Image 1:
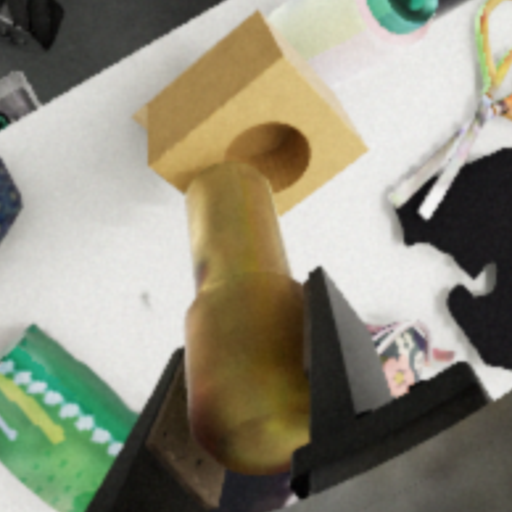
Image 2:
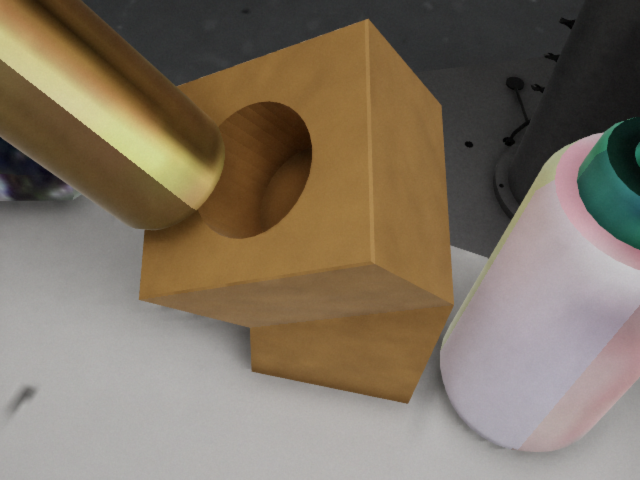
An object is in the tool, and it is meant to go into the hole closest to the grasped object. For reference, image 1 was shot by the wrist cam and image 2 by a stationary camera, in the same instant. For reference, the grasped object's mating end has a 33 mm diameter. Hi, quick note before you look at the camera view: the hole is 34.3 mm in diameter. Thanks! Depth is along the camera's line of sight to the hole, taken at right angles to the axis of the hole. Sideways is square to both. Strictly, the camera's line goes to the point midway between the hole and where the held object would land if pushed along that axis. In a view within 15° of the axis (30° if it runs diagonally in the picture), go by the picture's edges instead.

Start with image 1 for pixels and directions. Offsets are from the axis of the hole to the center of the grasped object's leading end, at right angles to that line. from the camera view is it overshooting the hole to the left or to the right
to the left
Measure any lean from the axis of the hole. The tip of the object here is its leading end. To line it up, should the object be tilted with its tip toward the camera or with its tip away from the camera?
Tilt it 10.6° with its tip toward the camera.
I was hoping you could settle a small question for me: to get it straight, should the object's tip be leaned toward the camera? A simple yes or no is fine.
Yes
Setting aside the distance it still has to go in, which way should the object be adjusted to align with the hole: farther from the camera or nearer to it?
Nearer
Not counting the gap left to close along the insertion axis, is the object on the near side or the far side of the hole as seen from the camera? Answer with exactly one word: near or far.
far
